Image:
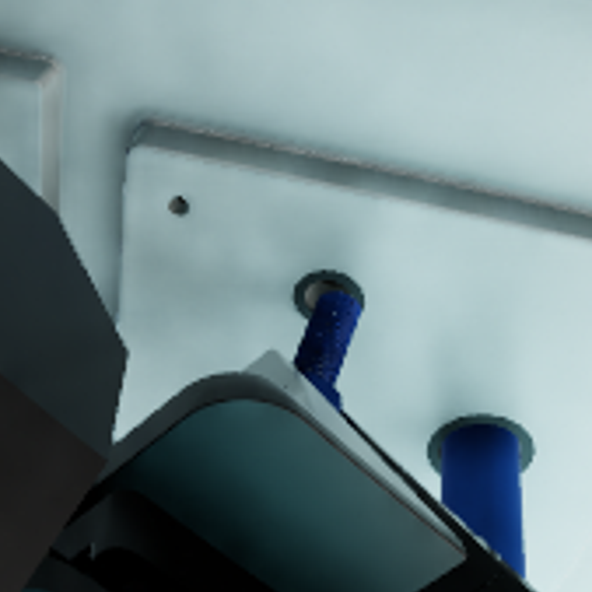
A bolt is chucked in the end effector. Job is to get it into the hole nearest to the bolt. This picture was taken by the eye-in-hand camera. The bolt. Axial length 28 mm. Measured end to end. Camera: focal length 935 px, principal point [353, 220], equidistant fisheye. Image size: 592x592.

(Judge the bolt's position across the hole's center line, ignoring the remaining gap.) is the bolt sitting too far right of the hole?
yes
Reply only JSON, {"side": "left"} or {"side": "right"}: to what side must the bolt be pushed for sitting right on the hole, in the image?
{"side": "left"}
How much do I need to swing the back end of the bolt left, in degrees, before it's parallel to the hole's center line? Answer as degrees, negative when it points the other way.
-8.8
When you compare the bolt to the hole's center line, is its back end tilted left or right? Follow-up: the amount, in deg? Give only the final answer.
8.8° left
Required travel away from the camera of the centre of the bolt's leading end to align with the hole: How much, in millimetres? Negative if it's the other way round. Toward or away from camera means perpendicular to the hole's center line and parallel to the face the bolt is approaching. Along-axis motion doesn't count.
+1
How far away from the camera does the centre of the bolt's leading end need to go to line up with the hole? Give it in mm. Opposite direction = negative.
+1
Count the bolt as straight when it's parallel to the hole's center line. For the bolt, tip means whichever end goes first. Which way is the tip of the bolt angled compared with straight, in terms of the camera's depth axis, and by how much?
Toward the camera, 10.1°
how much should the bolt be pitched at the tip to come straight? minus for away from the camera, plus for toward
-10.1°
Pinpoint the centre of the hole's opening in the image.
[328, 299]
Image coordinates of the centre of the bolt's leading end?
[339, 306]
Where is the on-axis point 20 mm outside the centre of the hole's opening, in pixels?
[315, 373]
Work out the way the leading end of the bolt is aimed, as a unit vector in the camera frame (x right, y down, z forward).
[0.26, -0.65, 0.72]
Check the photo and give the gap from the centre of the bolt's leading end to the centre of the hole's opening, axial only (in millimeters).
3
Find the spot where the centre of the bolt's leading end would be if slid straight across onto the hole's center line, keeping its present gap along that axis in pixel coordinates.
[326, 309]
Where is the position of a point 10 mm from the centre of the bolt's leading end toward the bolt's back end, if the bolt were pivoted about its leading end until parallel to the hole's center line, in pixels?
[333, 342]
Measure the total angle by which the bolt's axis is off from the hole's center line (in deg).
13.4
